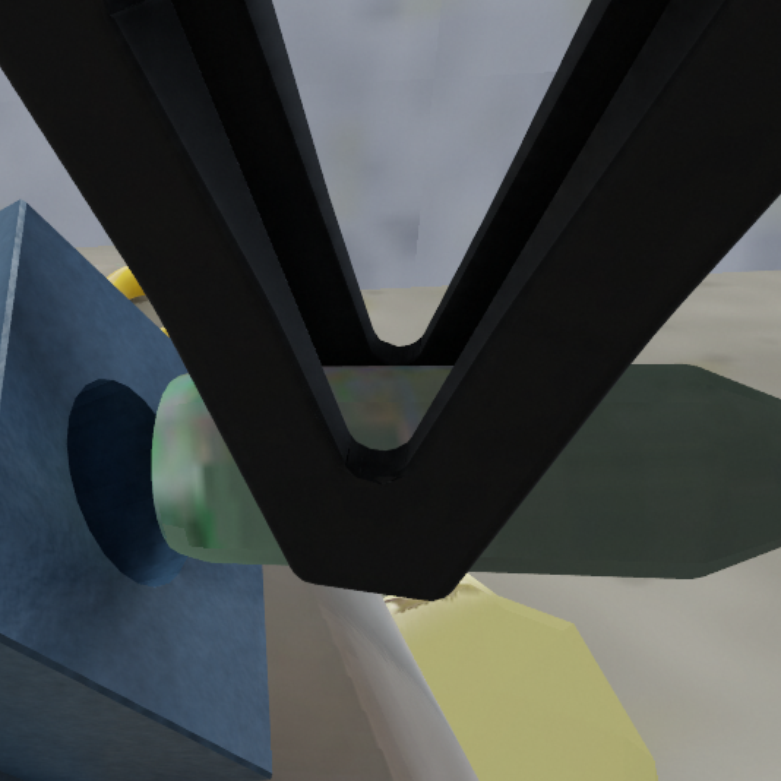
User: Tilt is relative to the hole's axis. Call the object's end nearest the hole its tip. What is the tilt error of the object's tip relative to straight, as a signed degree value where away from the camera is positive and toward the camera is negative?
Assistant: -10.0°
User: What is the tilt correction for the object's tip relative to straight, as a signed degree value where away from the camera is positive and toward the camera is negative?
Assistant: +10.0°
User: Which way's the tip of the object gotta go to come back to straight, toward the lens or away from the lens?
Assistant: Away
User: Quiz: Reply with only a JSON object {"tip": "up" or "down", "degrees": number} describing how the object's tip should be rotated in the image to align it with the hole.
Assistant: {"tip": "down", "degrees": 17.9}
